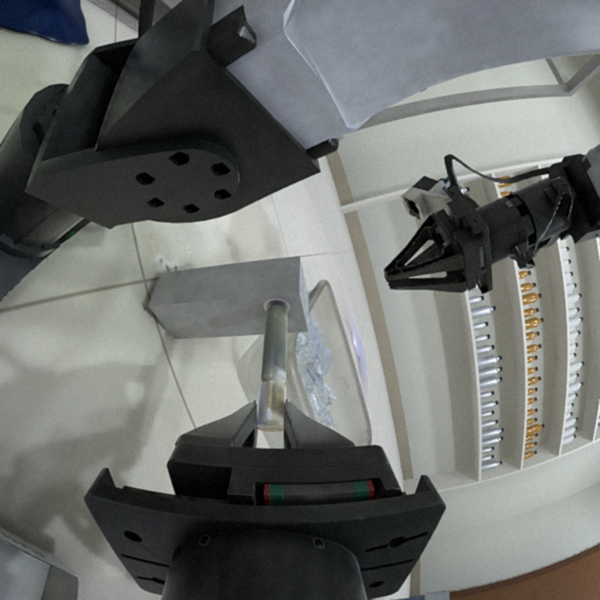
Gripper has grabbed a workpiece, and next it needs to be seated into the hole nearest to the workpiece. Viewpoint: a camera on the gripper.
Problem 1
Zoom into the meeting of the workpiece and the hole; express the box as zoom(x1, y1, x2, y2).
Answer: zoom(230, 260, 340, 370)
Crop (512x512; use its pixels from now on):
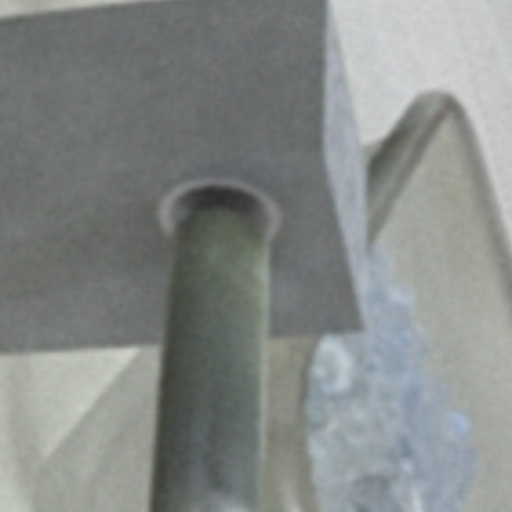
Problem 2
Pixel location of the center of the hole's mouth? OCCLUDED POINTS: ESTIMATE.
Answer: (219, 217)
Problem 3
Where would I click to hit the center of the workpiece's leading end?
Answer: (219, 236)
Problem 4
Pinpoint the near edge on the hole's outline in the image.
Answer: (222, 185)
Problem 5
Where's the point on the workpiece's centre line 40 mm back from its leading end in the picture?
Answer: (206, 474)
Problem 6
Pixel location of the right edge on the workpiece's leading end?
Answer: (269, 239)
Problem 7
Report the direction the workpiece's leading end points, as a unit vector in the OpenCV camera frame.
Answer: [0.00, -0.75, 0.66]
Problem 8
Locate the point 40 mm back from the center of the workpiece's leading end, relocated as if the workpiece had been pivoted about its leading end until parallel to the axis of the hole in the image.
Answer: (202, 478)
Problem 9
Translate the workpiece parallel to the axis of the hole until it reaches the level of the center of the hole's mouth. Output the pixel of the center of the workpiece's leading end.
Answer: (221, 209)
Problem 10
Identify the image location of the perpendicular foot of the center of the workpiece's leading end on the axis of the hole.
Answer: (217, 244)
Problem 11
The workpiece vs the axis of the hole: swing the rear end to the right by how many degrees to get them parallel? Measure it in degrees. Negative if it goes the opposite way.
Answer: -1
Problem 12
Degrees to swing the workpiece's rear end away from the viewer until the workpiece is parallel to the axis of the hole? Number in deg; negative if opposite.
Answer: +2
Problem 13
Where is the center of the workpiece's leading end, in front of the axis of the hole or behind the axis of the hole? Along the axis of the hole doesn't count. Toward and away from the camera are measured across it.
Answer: in front
